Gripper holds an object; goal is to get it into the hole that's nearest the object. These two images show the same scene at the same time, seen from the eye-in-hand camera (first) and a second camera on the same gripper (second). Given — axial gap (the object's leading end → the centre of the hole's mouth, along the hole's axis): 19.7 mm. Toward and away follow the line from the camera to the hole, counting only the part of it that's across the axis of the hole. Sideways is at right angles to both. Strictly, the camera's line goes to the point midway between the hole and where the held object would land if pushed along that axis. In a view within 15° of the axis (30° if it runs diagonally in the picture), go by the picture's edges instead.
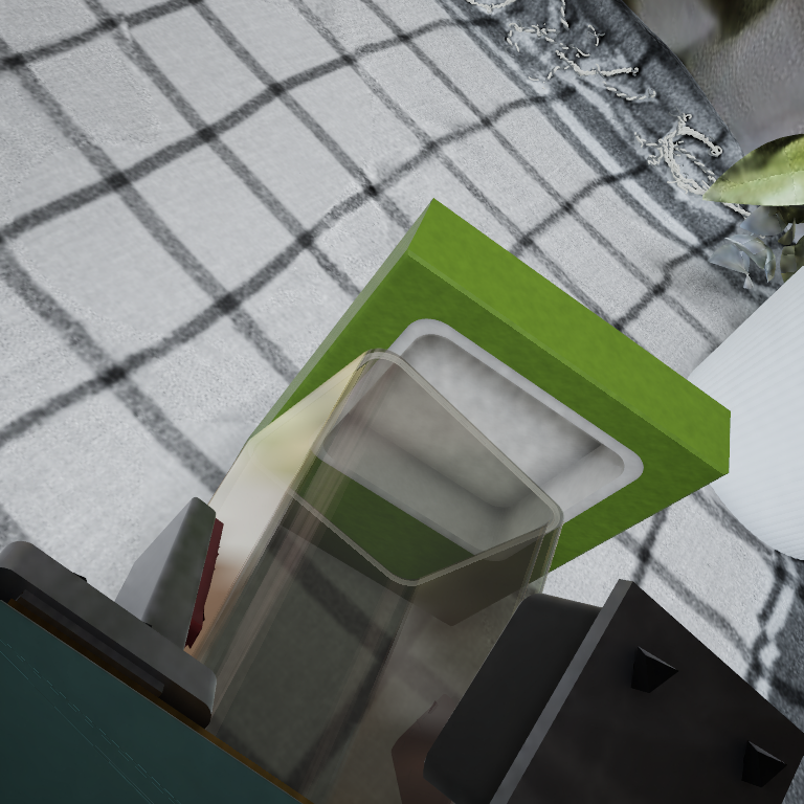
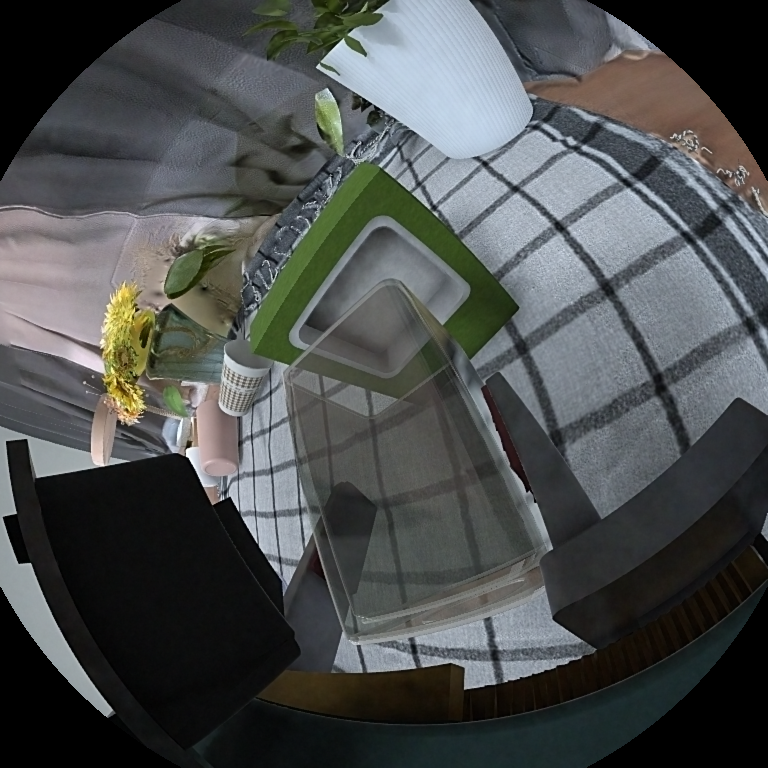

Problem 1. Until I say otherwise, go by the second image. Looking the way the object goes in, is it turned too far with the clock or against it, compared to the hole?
With it
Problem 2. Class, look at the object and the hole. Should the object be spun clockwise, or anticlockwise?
anticlockwise
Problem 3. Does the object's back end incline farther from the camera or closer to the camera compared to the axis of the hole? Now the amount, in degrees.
Closer, 0.1 deg
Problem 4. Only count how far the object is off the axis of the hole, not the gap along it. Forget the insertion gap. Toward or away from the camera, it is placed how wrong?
Too far away from the camera
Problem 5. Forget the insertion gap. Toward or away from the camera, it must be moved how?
Toward the camera
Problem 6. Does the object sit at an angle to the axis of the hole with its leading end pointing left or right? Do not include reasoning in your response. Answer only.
Right
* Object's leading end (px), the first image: (396, 481)
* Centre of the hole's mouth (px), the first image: (463, 456)
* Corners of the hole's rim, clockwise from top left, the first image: (428, 325), (635, 466), (490, 557), (315, 448)
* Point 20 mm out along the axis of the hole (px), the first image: (443, 518)
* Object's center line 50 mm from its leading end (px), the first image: (308, 669)
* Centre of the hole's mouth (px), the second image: (386, 311)
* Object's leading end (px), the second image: (378, 363)
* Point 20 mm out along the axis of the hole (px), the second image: (405, 338)
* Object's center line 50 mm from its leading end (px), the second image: (424, 474)
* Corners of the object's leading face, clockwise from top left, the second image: (275, 378), (391, 270), (465, 351), (371, 421)
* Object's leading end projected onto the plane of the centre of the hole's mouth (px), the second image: (363, 334)
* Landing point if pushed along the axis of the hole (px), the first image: (419, 421)
